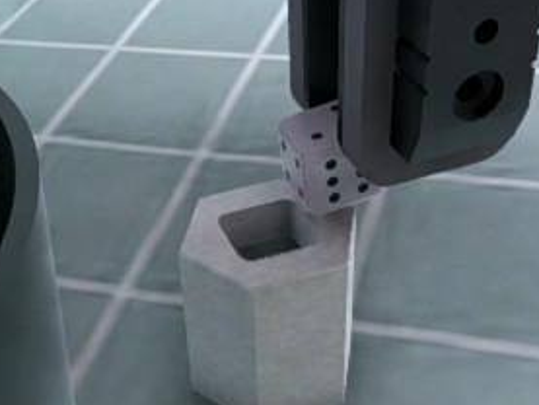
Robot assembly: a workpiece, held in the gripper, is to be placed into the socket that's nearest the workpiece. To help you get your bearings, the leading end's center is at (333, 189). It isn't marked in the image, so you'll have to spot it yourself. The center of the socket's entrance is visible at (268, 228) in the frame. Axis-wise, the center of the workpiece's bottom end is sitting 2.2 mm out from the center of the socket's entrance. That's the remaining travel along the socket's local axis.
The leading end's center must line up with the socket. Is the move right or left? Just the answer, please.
left
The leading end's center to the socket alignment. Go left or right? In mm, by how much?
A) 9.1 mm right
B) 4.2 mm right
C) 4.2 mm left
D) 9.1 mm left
D
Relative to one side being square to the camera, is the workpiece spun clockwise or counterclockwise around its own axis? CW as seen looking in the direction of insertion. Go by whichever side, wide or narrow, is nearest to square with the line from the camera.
counterclockwise
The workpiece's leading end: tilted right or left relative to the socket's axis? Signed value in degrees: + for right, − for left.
+6
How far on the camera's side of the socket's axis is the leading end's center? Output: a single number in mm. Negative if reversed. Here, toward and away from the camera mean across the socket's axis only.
-6.6
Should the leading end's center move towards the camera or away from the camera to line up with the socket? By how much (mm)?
towards, 6.6 mm
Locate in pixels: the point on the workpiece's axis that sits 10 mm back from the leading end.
(327, 130)
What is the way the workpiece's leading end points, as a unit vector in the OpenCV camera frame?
[0.22, 0.75, 0.62]
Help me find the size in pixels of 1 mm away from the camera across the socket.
4.2
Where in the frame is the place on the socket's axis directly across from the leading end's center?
(267, 216)
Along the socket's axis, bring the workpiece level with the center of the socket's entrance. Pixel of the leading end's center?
(333, 201)
